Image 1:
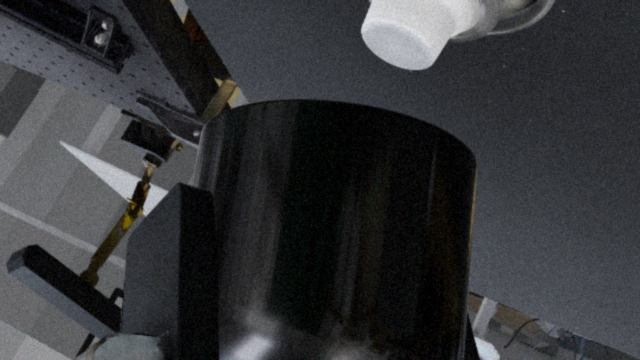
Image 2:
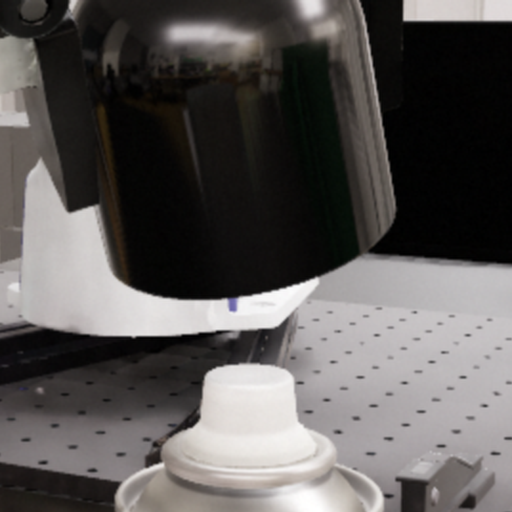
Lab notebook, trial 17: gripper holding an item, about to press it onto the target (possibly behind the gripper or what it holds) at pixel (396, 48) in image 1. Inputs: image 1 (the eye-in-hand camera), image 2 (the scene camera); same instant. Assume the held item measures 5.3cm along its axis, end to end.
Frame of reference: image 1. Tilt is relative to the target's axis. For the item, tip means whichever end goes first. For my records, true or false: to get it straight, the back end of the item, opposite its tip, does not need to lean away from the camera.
False

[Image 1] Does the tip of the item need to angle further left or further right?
Further right

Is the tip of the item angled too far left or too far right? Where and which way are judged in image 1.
Too far left
